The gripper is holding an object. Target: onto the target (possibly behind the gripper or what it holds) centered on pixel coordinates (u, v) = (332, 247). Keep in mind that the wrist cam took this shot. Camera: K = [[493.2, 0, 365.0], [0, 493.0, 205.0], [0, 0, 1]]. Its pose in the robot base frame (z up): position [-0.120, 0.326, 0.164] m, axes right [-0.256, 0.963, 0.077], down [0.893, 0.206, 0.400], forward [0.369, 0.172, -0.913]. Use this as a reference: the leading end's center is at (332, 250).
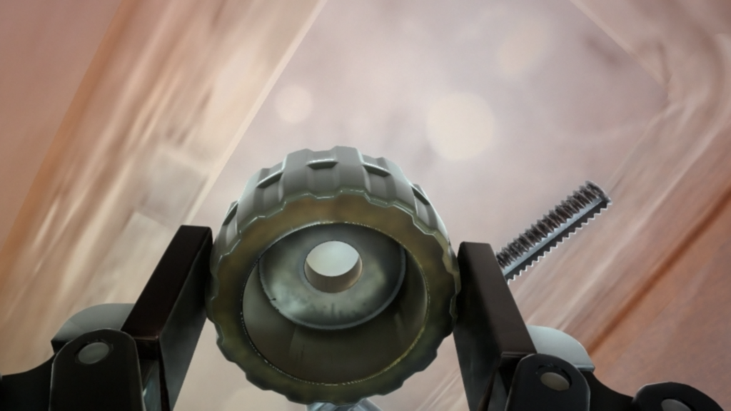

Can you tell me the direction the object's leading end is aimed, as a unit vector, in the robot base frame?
[0.05, -0.01, -1.00]
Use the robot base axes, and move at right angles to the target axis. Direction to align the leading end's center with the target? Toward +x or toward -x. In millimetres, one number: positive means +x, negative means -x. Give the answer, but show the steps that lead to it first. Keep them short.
Move to the right ≈ 0.1 mm, along [-0.26, 0.97, 0.00]
Move away from the viewer ≈ 0.5 mm, along [0.97, 0.26, 0.00]
x: 0.1 × -0.26 + 0.5 × 0.97 = 0.5 mm
Final answer: 0.5
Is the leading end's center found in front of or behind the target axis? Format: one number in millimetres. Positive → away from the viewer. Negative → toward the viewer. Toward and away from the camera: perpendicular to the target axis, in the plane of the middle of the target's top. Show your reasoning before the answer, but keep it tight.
Leading end at (332, 250), target at (332, 247)
Gap along the axis ≈ 3.0 mm
Pushed straight on, it lands at (331, 245)
Its miss has a component of 1.6 px toward the viewer
Scale that way ≈ 3.09 px/mm
Offset = 1.6 / 3.09 = 0.5 mm
Final answer: -0.5
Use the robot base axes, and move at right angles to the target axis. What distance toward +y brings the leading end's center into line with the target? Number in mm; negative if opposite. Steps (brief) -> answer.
Move to the right ≈ 0.1 mm, along [-0.26, 0.97, 0.00]
Move away from the viewer ≈ 0.5 mm, along [0.97, 0.26, 0.00]
y: 0.1 × 0.97 + 0.5 × 0.26 = 0.2 mm
Final answer: 0.2
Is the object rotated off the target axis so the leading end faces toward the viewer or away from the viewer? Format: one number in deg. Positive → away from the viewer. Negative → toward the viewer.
3
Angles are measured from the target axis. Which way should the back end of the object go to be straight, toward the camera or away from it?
Away from the camera, by 3°.
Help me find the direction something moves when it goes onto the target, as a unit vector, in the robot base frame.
[0.00, 0.00, -1.00]
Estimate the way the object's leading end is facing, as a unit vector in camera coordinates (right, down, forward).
[-0.10, -0.35, 0.93]
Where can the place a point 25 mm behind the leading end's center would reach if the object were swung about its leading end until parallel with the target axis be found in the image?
(333, 302)
